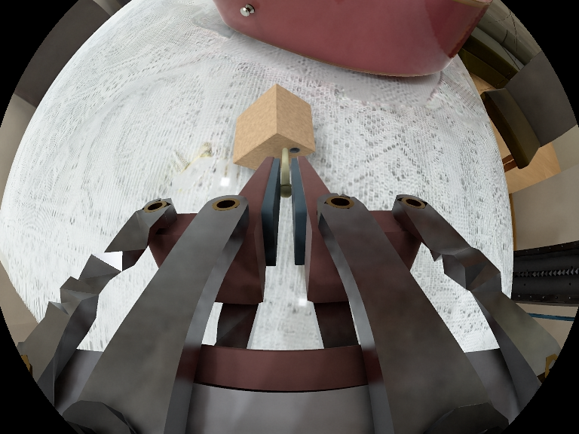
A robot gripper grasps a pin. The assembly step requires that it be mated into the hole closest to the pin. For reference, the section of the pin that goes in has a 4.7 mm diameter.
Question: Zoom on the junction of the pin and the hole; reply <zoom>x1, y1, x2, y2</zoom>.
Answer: <zoom>240, 110, 340, 210</zoom>
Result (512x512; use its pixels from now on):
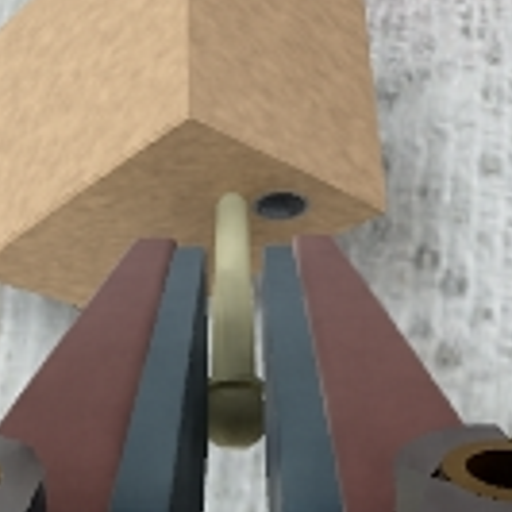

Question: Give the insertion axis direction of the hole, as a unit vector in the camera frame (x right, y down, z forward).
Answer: [-0.04, -0.98, 0.20]

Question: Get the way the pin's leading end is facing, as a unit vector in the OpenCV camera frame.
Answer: [-0.02, -0.98, 0.22]

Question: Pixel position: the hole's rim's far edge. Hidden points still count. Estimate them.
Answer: (280, 218)

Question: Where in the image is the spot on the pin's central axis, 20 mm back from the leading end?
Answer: (233, 358)

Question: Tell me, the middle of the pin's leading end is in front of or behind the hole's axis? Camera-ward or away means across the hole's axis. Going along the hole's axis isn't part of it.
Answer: In front

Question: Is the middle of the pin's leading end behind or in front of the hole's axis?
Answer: In front

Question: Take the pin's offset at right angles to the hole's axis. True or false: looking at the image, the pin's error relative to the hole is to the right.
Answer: False

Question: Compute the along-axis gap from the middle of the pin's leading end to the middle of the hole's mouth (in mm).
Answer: 0.2

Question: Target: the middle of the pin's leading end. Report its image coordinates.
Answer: (232, 198)

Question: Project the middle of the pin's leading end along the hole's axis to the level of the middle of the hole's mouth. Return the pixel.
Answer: (232, 196)

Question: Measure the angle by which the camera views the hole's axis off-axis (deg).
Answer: 60.3

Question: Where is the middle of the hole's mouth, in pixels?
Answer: (280, 206)

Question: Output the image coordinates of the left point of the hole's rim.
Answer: (255, 207)
